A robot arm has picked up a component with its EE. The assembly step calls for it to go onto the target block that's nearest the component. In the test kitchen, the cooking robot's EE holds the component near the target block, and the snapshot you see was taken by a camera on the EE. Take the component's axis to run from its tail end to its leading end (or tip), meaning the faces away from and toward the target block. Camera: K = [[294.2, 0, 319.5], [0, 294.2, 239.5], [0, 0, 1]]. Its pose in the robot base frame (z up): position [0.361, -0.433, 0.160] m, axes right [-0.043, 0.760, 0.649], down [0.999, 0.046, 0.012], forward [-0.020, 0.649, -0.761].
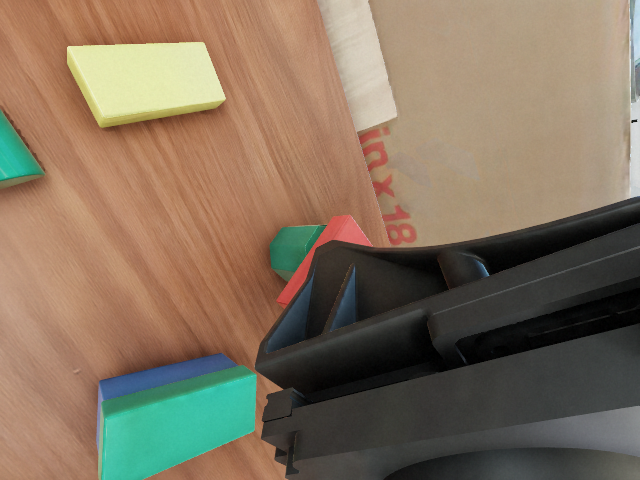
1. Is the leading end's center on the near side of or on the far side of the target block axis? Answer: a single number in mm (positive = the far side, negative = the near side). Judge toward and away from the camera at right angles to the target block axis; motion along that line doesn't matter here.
-10
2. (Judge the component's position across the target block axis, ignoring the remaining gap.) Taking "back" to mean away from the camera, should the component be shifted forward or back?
back
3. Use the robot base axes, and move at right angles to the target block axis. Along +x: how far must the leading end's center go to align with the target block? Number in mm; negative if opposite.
-9
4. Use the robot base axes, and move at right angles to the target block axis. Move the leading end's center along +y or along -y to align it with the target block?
+y
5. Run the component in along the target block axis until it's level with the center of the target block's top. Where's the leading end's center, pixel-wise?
[315, 270]
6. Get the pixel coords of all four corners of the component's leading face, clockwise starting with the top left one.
[332, 215], [356, 247], [307, 330], [274, 301]
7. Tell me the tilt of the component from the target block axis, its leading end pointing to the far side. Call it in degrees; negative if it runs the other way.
0
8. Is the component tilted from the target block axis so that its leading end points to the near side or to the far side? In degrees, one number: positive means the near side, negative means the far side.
0
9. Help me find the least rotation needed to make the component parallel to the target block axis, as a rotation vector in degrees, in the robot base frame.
[1, 1, 0]
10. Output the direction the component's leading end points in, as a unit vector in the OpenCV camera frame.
[-0.66, 0.00, 0.75]
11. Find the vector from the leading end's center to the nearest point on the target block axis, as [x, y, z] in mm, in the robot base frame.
[-8.7, 11.2, 0.0]
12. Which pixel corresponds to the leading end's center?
[320, 271]
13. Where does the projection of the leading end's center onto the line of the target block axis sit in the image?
[335, 256]
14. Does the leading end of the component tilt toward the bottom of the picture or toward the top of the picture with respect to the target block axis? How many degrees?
down, 1 degree
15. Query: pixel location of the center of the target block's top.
[330, 255]
